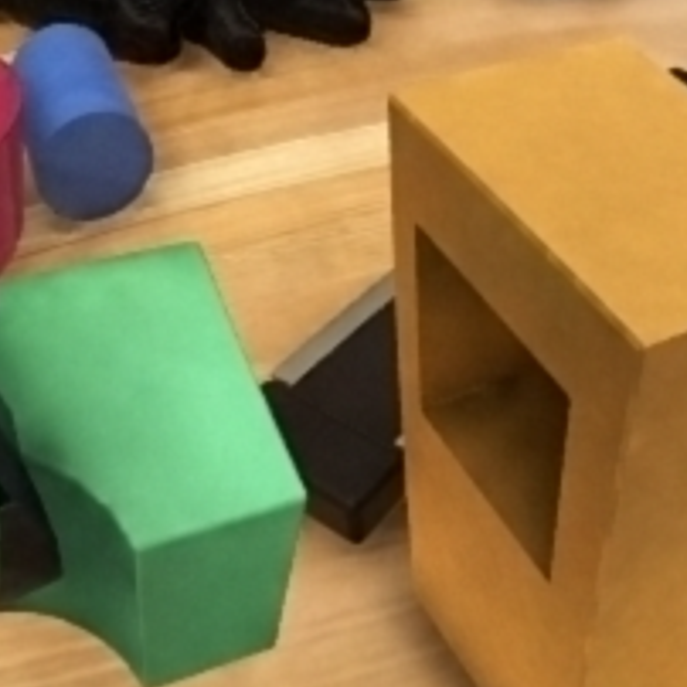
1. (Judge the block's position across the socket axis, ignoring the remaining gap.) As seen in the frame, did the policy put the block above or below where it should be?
Above
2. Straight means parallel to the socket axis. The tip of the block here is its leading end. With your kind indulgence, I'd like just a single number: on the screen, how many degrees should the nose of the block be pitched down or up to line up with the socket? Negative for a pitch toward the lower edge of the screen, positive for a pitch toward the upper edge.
+8°
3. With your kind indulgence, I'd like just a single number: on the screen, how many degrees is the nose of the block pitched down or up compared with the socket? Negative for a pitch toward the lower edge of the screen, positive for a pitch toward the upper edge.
-8°
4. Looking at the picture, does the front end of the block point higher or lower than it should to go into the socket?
lower
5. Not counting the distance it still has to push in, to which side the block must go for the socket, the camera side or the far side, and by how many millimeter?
To the far side, 9.3 mm.
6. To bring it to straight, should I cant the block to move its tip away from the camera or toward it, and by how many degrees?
Tip toward the camera, 7°
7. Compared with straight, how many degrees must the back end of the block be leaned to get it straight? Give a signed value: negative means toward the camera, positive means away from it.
+7°
